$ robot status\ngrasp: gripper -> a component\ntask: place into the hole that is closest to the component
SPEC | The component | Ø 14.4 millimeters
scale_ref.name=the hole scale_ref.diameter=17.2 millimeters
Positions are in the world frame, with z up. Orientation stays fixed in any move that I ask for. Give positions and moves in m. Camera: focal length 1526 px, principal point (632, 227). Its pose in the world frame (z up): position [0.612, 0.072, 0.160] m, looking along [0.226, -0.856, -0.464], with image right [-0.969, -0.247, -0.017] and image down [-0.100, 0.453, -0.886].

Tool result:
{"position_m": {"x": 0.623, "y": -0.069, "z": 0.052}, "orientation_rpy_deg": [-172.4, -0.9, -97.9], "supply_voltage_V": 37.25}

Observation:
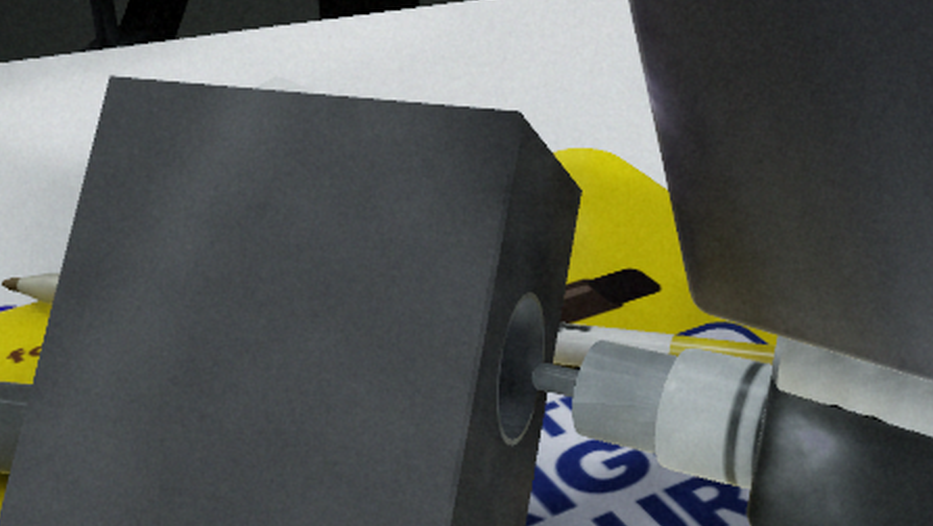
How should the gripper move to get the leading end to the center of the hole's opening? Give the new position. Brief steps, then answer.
Now at {"x": 0.623, "y": -0.069, "z": 0.052}
Move by {"x": 0.001, "y": 0.000, "z": 0.001}
x: 0.623 + 0.001 = 0.624
y: -0.069 + 0.000 = -0.069
z: 0.052 + 0.001 = 0.053
Answer: {"x": 0.624, "y": -0.069, "z": 0.053}

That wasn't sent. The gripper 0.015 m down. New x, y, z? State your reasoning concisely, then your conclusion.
Now at {"x": 0.623, "y": -0.069, "z": 0.052}
Move by {"x": 0.000, "y": 0.000, "z": -0.015}
x: 0.623 + 0.000 = 0.623
y: -0.069 + 0.000 = -0.069
z: 0.052 - 0.015 = 0.037
Answer: {"x": 0.623, "y": -0.069, "z": 0.037}

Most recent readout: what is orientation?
[-172.4, -0.9, -97.9]
